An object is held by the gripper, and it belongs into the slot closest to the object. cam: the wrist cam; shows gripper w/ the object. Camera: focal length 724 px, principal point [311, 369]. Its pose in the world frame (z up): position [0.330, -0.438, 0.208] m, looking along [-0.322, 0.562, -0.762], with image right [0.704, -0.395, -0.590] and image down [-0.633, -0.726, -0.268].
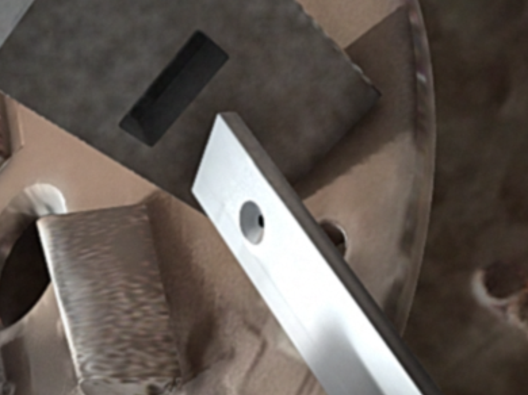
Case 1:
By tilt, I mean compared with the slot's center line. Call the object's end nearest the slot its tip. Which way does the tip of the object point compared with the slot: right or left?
Left
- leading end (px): [212, 152]
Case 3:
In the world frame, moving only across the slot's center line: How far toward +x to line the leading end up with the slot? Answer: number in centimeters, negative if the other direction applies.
+0.25
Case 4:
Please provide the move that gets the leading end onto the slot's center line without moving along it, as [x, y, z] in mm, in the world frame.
[2.5, 0.0, 8.8]
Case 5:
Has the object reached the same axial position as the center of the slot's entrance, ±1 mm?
no
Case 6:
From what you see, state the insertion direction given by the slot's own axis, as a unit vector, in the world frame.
[0.00, 1.00, 0.00]
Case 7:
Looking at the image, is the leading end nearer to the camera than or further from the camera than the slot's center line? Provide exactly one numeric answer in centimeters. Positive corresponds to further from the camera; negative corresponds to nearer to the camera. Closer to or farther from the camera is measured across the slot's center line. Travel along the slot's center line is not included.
+0.91
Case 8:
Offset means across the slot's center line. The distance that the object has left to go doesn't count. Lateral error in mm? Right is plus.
0.8 mm
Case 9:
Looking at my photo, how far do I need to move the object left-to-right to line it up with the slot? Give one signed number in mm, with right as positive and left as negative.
-0.8 mm
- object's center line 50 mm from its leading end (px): [335, 328]
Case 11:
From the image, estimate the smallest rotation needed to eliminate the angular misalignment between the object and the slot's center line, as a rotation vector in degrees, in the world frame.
[-15, 0, 1]
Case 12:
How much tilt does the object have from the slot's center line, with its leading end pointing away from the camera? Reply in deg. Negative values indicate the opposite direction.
-14
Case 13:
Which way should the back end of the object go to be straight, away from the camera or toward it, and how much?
Toward the camera, 14 degrees.
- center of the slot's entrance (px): [173, 91]
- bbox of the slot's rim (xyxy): [116, 27, 230, 148]
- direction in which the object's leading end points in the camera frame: [-0.52, -0.78, 0.34]
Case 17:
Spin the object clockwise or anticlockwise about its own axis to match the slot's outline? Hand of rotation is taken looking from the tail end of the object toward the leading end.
clockwise
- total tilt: 15°
